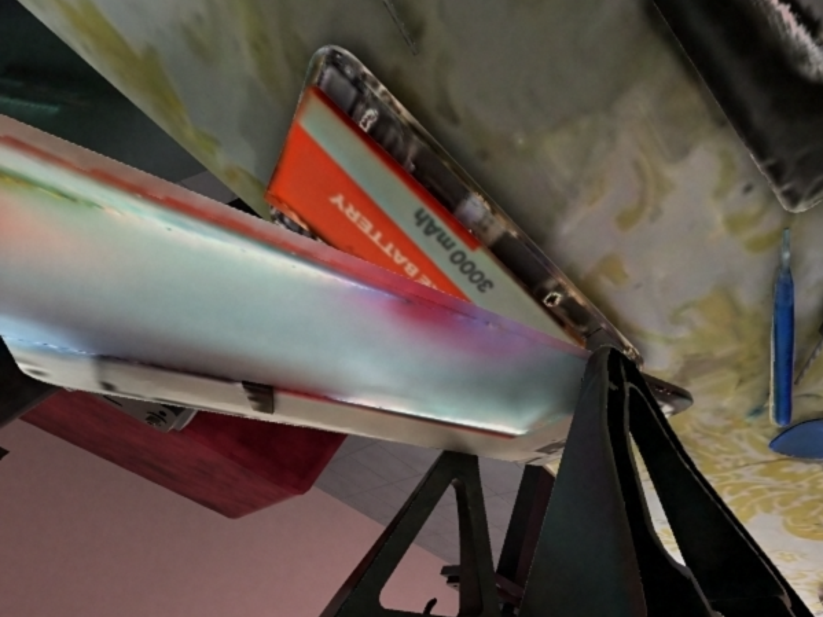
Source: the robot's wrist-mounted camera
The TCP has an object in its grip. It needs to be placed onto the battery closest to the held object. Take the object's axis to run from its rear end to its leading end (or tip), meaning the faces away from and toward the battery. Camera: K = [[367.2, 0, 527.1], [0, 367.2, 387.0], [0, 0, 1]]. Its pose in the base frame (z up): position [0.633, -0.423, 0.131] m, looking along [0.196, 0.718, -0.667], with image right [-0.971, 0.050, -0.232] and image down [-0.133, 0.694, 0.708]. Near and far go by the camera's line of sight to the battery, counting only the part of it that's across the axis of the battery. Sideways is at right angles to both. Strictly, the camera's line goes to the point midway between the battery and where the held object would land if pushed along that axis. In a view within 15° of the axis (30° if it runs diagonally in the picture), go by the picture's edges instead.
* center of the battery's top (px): [433, 277]
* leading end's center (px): [438, 383]
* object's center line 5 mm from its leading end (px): [438, 398]
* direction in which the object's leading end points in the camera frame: [-0.10, -0.87, 0.48]
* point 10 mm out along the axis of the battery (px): [423, 290]
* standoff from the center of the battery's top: 53 mm
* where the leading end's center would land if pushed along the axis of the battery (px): [492, 287]
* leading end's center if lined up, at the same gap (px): [362, 366]
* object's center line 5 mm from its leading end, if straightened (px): [431, 395]
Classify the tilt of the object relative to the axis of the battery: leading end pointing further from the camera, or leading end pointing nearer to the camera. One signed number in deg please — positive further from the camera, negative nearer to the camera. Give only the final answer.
-1
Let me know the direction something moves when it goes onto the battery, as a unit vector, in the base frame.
[0.00, 0.00, -1.00]
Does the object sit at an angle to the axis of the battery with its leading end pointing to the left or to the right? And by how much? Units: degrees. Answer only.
24 degrees left
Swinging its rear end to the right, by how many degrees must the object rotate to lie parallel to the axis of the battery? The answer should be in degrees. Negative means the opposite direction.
-24
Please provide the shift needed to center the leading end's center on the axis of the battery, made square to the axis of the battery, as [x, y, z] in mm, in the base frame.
[24.1, -2.5, 0.0]
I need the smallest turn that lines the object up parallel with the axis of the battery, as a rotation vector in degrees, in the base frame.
[16, 18, 0]
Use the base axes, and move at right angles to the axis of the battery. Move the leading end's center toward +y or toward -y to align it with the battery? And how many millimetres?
2 mm -y
